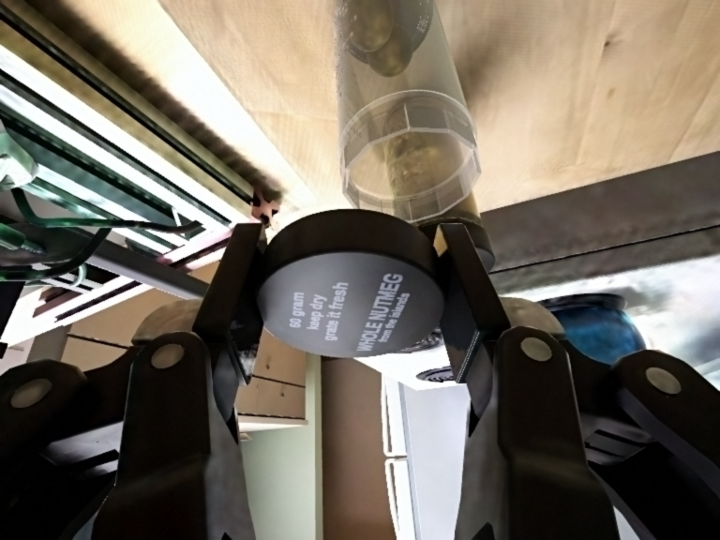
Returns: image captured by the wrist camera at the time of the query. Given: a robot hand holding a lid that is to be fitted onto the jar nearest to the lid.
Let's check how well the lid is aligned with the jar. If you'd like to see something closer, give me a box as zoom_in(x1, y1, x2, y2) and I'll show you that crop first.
zoom_in(100, 0, 520, 420)
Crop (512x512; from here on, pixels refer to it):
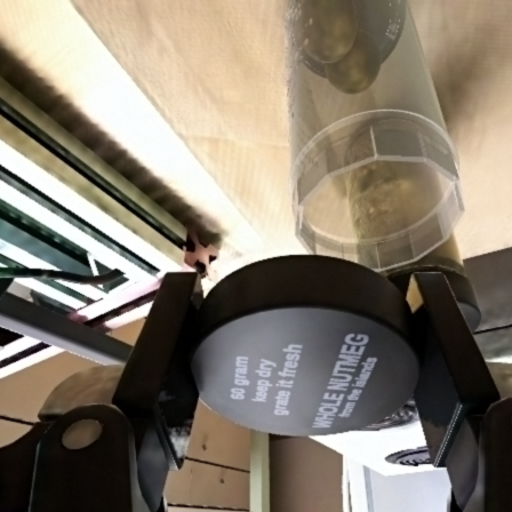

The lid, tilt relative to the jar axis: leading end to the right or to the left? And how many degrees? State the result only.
Right, 1°

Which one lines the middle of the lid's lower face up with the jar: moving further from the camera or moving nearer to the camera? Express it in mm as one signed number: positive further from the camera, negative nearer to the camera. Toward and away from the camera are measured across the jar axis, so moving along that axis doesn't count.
-1

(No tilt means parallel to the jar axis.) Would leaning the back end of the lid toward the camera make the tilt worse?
Yes

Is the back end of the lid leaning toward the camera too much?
Yes

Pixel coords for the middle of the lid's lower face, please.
(306, 337)

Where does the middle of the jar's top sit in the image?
(378, 223)

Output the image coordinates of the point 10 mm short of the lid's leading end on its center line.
(306, 372)

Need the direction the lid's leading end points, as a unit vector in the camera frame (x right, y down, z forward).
[-0.01, -0.76, 0.65]

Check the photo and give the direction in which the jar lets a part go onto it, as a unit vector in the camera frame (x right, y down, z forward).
[-0.06, -0.89, 0.46]

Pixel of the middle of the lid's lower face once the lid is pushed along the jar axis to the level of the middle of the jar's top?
(300, 235)

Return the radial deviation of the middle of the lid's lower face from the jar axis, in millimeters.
21 mm
